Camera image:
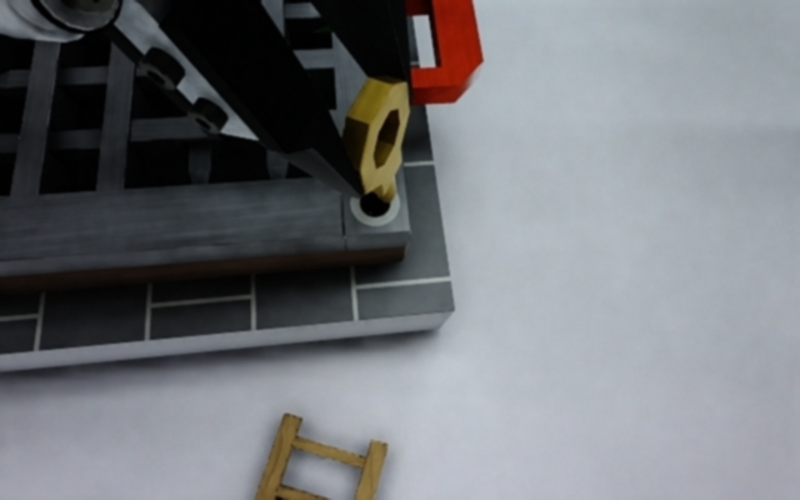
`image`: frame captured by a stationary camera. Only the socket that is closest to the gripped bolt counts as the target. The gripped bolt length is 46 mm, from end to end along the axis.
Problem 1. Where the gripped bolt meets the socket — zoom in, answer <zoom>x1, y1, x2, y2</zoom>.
<zoom>320, 100, 450, 230</zoom>
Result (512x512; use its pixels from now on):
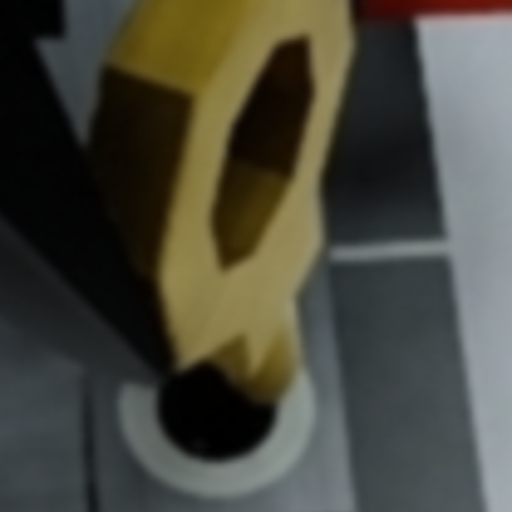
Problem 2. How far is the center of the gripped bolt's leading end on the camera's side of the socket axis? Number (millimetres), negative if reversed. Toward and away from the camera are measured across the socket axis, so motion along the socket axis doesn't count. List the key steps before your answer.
Bottom at (266, 384), socket at (217, 405)
Gap along the axis ≈ 1.6 mm
Pushed straight in, it lands at (265, 392)
Its miss has a component of 15.4 px away from the camera
Scale that way ≈ 11.87 px/mm
Offset = 15.4 / 11.87 = 1.3 mm
Answer: -1.3
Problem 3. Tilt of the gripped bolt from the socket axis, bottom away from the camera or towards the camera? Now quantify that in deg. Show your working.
Bottom at (266, 384)
30 mm back along its center line: (224, 162)
If it were straight, that would be at (282, 181)
The difference has a component of 17.4 px away from the camera
At about 14.2 px/mm, that's 17.4 / 14.2 = 1.2 mm
Its top leans asin(1.2 / 30) = 2° that way, so its bottom points towards the camera
Answer: towards, 2°
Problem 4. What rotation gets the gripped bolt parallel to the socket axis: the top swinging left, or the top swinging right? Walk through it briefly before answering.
Bottom at (266, 384)
30 mm back along its center line: (224, 162)
If it were straight, that would be at (282, 181)
The difference has a component of 59.5 px left
At about 16.18 px/mm, that's 59.5 / 16.18 = 3.7 mm
Its top leans asin(3.7 / 30) = 7° that way, so its bottom points right
Answer: right
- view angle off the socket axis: 24°
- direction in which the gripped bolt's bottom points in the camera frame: [0.06, 0.36, 0.93]
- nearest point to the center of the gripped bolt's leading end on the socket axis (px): (217, 397)
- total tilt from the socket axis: 7°
